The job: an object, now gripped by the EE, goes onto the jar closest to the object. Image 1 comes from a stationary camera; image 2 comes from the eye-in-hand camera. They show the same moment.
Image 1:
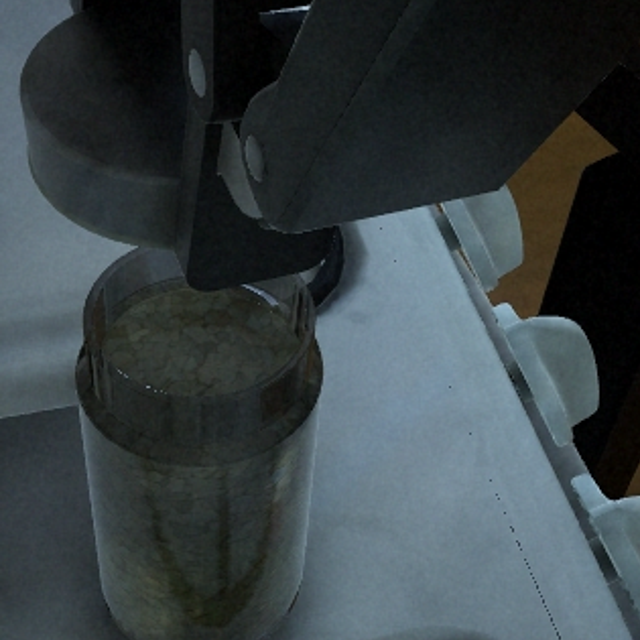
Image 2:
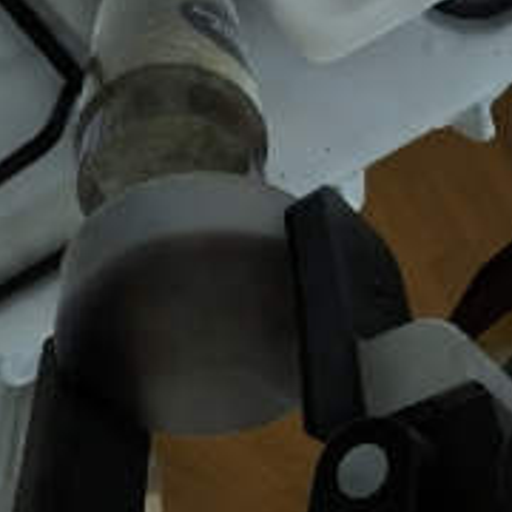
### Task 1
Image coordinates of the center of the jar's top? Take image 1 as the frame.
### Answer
[201, 313]
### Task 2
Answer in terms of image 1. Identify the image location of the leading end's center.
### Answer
[185, 146]
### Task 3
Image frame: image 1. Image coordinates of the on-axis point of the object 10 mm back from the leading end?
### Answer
[181, 95]
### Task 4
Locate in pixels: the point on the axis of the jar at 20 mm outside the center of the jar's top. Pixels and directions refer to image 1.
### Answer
[201, 230]
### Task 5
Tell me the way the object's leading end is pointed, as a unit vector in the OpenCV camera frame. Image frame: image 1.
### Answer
[-0.14, 0.68, 0.72]
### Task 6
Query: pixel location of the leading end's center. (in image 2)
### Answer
[201, 289]
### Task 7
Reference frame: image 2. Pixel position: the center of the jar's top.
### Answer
[171, 191]
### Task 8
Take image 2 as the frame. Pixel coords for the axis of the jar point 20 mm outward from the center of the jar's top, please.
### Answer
[173, 257]
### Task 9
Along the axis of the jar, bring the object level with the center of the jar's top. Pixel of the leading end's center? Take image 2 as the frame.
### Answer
[193, 174]
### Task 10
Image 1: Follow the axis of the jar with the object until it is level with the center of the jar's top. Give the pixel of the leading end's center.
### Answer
[188, 288]
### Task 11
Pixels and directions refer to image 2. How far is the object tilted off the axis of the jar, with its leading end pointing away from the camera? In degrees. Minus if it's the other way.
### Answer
2.3
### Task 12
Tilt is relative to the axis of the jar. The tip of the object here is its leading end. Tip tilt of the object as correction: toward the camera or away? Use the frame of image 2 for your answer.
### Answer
As correction, the tip should be tilted 2.3° toward the camera.
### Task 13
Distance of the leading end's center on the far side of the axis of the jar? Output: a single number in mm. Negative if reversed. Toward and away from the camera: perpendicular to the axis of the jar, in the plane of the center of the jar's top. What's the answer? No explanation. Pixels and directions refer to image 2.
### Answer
-4.0
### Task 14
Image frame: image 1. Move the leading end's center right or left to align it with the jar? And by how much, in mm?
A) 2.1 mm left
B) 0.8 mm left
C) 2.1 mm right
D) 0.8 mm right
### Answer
C
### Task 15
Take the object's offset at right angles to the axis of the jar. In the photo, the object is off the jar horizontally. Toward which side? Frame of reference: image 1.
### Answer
The left side
